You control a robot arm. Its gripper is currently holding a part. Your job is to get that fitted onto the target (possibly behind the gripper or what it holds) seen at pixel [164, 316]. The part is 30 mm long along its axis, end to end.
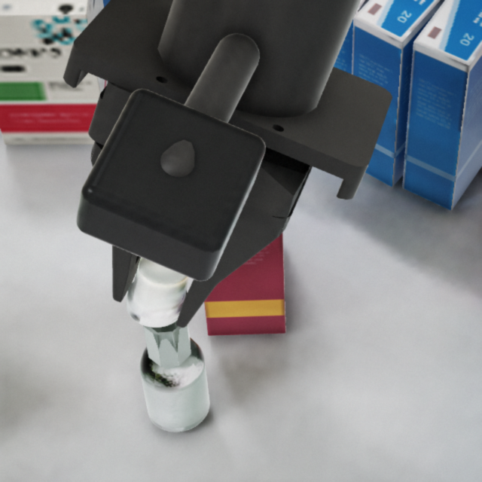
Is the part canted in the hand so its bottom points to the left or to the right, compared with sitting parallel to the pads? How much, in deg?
1 degree right

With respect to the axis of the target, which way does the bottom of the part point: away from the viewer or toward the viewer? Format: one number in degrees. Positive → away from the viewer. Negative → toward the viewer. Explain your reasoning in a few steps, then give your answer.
Bottom at (155, 304)
20 mm back along its center line: (162, 278)
If it were straight, that would be at (150, 274)
The difference has a component of 4.4 px toward the viewer
At about 2.29 px/mm, that's 4.4 / 2.29 = 1.9 mm
Its top leans asin(1.9 / 20) = 5° that way, so its bottom points away from the viewer
Answer: 5

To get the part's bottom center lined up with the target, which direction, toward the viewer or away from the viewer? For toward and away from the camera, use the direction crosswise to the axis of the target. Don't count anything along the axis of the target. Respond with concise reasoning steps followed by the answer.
Bottom at (155, 304), target at (164, 316)
Gap along the axis ≈ 5.8 mm
Pushed straight on, it lands at (156, 312)
Its miss has a component of 5.2 px away from the viewer
Scale that way ≈ 2.25 px/mm
Offset = 5.2 / 2.25 = 2.3 mm
Answer: toward

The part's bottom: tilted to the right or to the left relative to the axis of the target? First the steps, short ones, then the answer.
Bottom at (155, 304)
20 mm back along its center line: (162, 278)
If it were straight, that would be at (150, 274)
The difference has a component of 10.8 px to the right
At about 2.77 px/mm, that's 10.8 / 2.77 = 3.9 mm
Its top leans asin(3.9 / 20) = 11° that way, so its bottom points to the left
Answer: left
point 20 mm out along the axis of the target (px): (160, 287)
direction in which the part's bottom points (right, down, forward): [-0.17, 0.51, 0.84]
